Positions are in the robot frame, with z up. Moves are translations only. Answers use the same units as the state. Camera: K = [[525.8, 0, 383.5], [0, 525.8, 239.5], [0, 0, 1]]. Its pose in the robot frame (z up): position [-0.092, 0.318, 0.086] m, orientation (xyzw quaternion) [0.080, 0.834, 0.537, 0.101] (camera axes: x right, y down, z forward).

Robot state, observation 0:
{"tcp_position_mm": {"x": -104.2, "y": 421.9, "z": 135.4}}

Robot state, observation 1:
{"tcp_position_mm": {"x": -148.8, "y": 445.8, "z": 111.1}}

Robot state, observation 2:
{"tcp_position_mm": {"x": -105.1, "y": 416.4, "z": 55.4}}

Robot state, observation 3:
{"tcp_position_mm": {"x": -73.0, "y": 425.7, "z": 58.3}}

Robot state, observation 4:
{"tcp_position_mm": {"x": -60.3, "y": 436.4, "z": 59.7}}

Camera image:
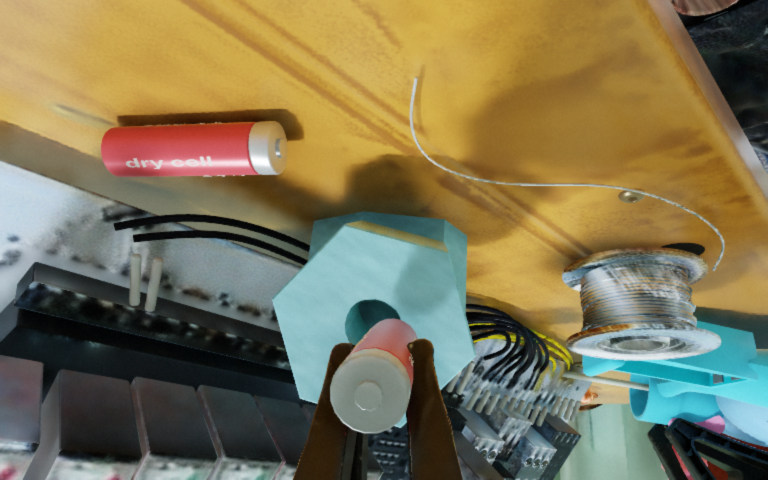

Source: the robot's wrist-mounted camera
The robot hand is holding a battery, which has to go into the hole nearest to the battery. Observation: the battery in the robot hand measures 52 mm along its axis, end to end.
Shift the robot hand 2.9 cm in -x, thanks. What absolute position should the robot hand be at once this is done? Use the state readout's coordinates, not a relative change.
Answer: {"x": -89.3, "y": 436.4, "z": 59.7}

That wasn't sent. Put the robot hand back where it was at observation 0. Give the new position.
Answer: {"x": -104.2, "y": 421.9, "z": 135.4}
